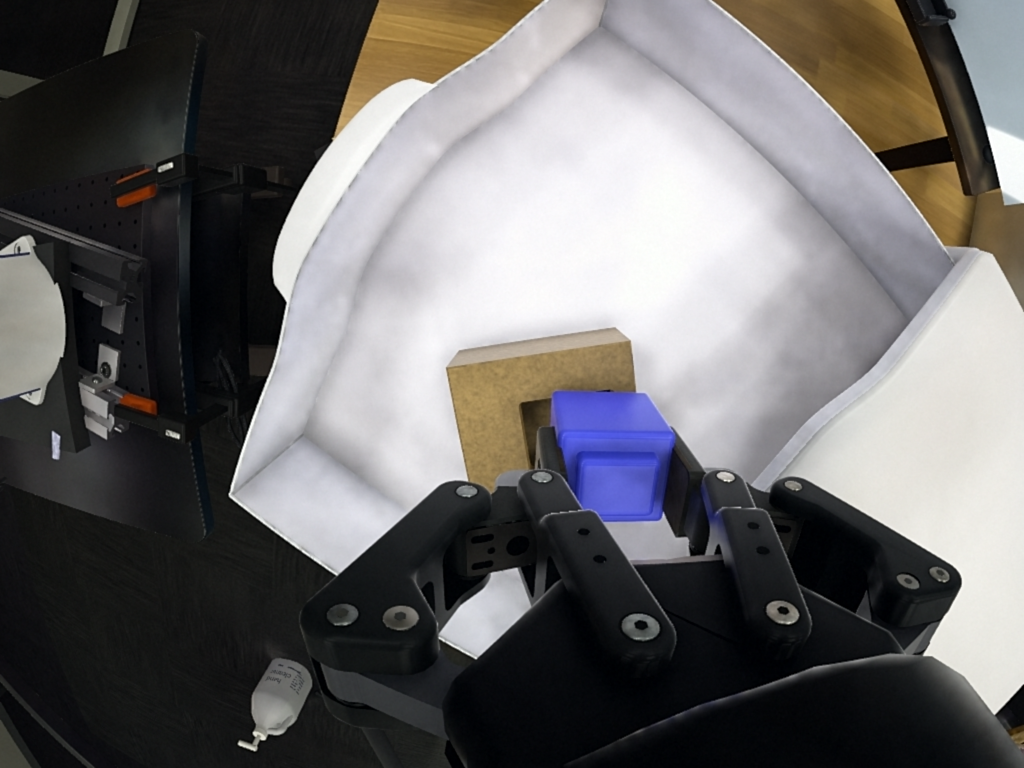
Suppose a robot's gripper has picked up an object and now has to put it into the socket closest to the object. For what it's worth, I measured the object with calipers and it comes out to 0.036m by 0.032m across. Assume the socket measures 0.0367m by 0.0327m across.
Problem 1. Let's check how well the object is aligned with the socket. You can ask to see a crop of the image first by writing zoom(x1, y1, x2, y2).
zoom(410, 330, 680, 600)
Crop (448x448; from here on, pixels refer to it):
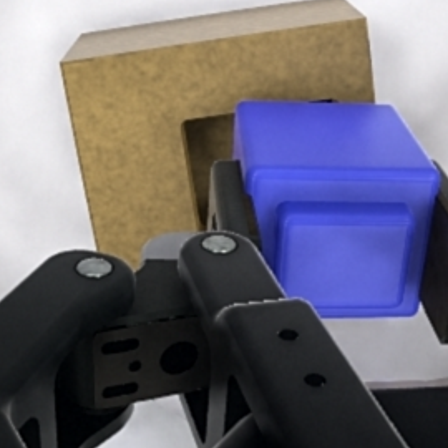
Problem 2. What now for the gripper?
Swing the object's back end 4° to the near side, pivoting on its leading end. Turn it 10° counterclockwise, as seen from its back end. Move the object 10 mm left. Then guide it straight in.
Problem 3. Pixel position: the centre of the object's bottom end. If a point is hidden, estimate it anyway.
[311, 166]
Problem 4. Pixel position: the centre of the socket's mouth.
[268, 176]
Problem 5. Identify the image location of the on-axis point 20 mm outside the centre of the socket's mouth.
[275, 209]
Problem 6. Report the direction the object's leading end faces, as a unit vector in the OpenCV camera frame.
[0.02, -0.31, 0.95]
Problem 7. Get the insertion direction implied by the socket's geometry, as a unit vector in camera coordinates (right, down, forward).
[0.04, -0.24, 0.97]
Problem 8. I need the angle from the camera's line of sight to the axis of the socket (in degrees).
21
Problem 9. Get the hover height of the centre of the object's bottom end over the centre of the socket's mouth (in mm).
3
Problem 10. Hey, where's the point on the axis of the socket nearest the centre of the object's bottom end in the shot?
[269, 181]
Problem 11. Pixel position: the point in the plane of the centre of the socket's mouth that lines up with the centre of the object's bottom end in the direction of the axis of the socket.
[309, 162]
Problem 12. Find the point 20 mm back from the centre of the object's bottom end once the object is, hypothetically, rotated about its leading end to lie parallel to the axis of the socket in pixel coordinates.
[322, 199]
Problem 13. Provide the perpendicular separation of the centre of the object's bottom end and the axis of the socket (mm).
10
